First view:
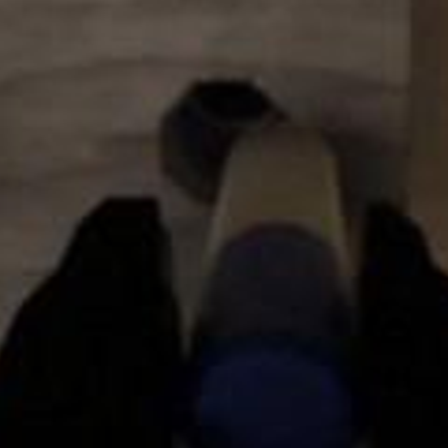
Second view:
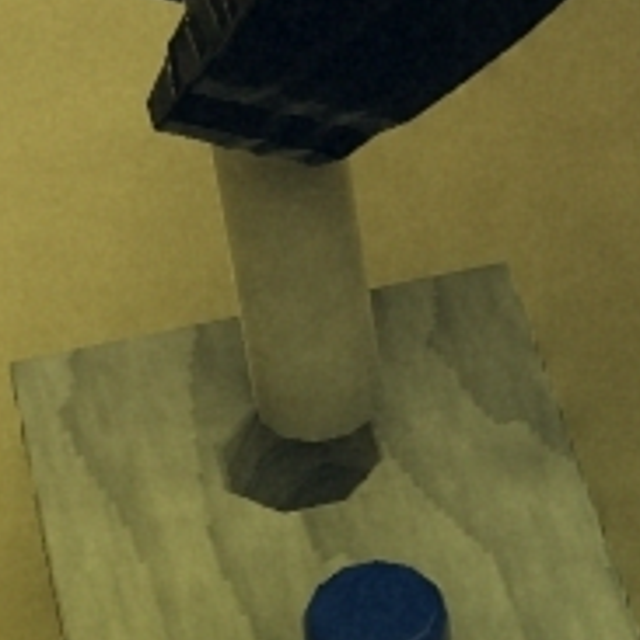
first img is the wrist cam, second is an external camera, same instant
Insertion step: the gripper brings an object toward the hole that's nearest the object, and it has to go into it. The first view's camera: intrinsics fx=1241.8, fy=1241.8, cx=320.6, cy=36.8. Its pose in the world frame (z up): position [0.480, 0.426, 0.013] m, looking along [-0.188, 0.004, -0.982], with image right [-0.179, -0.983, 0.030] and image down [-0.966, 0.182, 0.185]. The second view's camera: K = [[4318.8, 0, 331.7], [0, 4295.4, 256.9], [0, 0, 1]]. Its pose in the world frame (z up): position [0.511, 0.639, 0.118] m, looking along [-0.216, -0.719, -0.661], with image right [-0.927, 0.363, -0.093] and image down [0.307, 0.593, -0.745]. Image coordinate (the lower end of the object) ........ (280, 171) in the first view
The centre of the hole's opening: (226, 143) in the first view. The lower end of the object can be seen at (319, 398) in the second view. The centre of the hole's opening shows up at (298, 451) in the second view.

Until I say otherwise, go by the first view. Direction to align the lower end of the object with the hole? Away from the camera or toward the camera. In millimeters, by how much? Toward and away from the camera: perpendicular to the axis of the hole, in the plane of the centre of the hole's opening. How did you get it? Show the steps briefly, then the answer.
The first view: leading end at (280, 171), hole at (226, 143)
The second view: leading end at (319, 398), hole at (298, 451)
Let g be the gap along the axis, d the offset away from the first view's camera, and s the offset to the right in the first view
s ≈ 4.6 mm
In the first view it looks 1.5 mm out along the axis: 0.27 g + 0.96 d - 0.08 s = 1.5
In the second view it looks 3.4 mm out along the axis: 0.72 g + 0.69 s = 3.4
Solving: g = 0.3 mm, d = 1.9 mm
Answer: 1.9 mm toward
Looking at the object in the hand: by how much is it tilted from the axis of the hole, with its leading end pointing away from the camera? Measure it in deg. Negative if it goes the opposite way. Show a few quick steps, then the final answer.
Leading end at (280, 171)
30 mm back along its center line: (275, 311)
If it were straight, that would be at (279, 322)
The difference has a component of 11.1 px toward the camera
At about 16.3 px/mm, that's 11.1 / 16.3 = 0.7 mm
Its back end leans asin(0.7 / 30) = 1° that way, so its leading end points away from the camera
Answer: 1
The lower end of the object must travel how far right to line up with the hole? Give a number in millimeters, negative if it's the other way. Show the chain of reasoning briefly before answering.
Leading end at (280, 171), hole at (226, 143)
Gap along the axis ≈ 0.3 mm
Pushed straight in, it lands at (280, 170)
Its miss has a component of 56.1 px right
Scale that way ≈ 12.28 px/mm
Offset = 56.1 / 12.28 = 4.6 mm
Answer: -4.6
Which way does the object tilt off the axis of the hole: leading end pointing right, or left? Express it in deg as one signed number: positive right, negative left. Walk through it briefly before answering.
Leading end at (280, 171)
30 mm back along its center line: (275, 311)
If it were straight, that would be at (279, 322)
The difference has a component of 5.2 px left
At about 17.3 px/mm, that's 5.2 / 17.3 = 0.3 mm
Its back end leans asin(0.3 / 30) = 1° that way, so its leading end points right
Answer: 1
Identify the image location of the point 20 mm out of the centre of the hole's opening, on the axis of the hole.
(213, 226)
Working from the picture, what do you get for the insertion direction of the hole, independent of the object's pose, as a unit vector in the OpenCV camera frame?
[-0.03, -0.19, 0.98]
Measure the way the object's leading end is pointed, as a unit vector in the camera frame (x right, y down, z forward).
[-0.02, -0.16, 0.99]
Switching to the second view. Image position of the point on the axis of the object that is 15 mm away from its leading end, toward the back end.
(293, 238)
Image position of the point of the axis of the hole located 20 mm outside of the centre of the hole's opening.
(268, 231)
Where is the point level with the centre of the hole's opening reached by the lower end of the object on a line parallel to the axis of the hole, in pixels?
(320, 401)
